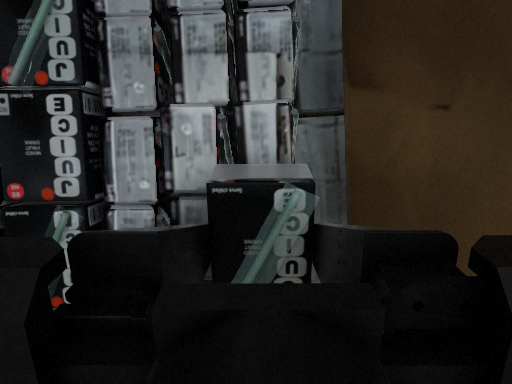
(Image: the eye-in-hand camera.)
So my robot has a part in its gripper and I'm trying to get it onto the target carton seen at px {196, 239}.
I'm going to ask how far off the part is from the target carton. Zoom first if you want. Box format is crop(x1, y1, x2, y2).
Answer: crop(140, 114, 410, 384)
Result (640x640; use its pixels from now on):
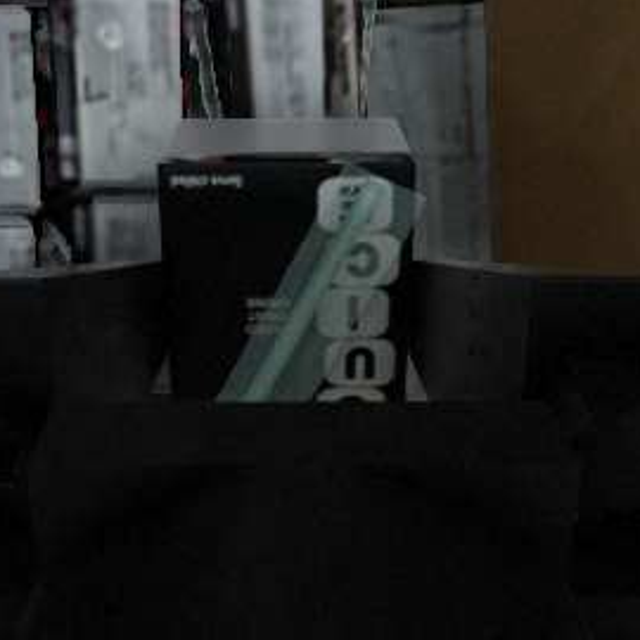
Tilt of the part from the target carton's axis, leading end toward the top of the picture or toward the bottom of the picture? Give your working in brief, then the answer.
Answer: Leading end at [287, 245]
30 mm back along its center line: [286, 306]
If it were straight, that would be at [287, 278]
The difference has a component of 28.7 px toward the bottom of the picture
At about 5.01 px/mm, that's 28.7 / 5.01 = 5.7 mm
Its rear end leans asin(5.7 / 30) = 11° that way, so its leading end points toward the top of the picture
Answer: up
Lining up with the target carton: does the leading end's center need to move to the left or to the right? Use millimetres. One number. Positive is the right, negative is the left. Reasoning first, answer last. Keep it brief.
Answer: Leading end at [287, 245], target carton at [134, 297]
Gap along the axis ≈ 9.6 mm
Pushed straight on, it lands at [287, 236]
Its miss has a component of 153.6 px to the right
Scale that way ≈ 4.13 px/mm
Offset = 153.6 / 4.13 = 37.2 mm
Answer: -37.2
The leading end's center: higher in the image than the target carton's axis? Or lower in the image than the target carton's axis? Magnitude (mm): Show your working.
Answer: Leading end at [287, 245], target carton at [134, 297]
Gap along the axis ≈ 9.6 mm
Pushed straight on, it lands at [287, 236]
Its miss has a component of 62.0 px toward the top of the picture
Scale that way ≈ 4.03 px/mm
Offset = 62.0 / 4.03 = 15.4 mm
Answer: higher, 15.4 mm
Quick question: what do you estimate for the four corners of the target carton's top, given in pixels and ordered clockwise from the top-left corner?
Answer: [65, 196], [197, 195], [201, 396], [74, 395]
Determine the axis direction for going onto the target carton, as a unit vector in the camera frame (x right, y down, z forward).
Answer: [0.02, -0.14, 0.99]
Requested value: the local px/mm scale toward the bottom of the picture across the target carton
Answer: 4.0
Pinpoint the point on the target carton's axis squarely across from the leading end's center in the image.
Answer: [127, 309]
